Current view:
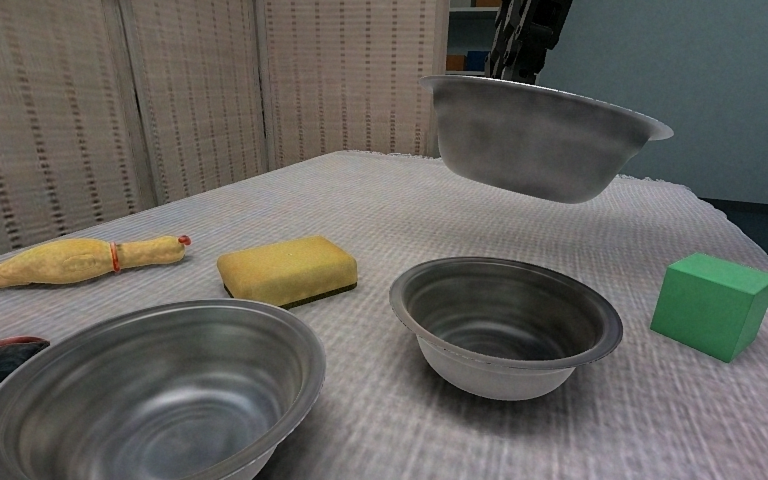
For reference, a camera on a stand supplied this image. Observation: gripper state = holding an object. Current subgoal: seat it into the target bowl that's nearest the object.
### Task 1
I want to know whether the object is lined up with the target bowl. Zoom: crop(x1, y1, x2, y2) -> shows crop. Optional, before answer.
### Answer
crop(330, 50, 730, 450)
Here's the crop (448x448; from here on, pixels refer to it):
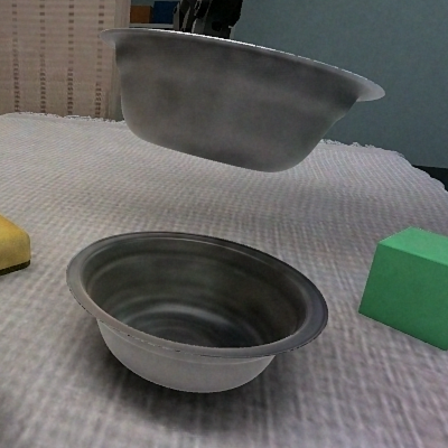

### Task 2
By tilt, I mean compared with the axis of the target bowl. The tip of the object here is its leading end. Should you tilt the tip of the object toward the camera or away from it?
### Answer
away

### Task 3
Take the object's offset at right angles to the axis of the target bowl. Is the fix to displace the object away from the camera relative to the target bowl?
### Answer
No

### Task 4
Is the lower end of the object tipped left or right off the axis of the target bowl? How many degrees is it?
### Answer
Left, 9 deg
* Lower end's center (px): (203, 155)
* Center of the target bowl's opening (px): (189, 279)
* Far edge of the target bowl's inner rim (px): (195, 238)
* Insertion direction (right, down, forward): [-0.03, 0.94, 0.35]
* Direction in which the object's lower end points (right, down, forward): [-0.23, 0.95, 0.22]
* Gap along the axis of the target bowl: 65.5 mm
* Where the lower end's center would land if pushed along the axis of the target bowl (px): (187, 269)
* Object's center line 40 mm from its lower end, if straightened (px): (214, 75)
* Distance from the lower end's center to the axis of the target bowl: 11.8 mm
